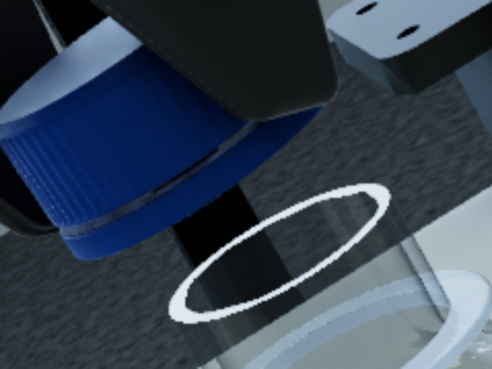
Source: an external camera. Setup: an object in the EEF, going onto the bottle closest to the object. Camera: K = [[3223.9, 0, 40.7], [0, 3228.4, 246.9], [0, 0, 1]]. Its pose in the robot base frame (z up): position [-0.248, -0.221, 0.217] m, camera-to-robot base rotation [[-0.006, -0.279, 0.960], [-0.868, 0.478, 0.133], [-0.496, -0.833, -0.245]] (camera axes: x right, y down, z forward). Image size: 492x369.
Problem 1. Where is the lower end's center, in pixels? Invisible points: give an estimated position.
(206, 166)
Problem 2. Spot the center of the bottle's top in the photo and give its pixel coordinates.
(278, 252)
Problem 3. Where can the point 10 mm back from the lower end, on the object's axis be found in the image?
(146, 81)
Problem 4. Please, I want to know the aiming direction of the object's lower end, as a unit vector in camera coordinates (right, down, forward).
[0.57, 0.80, 0.19]
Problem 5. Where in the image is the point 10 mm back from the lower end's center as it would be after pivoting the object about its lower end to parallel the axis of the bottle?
(154, 77)
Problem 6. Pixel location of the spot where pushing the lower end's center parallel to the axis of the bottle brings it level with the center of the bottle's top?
(257, 256)
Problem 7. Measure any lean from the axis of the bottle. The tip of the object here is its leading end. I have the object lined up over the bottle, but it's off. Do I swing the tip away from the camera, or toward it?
Away from the camera.
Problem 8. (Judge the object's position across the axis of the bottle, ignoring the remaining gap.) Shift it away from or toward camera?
Toward
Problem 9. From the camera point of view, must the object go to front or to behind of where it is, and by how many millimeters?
To front, 2 mm
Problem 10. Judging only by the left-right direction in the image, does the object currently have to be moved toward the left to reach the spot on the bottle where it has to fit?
No
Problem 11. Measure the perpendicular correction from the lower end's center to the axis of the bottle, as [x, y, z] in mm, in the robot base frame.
[-2.1, -2.1, 0.0]
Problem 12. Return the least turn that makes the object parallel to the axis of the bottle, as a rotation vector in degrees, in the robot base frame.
[5, -3, 0]
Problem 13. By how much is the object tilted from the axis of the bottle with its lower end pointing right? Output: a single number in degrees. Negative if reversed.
4.8
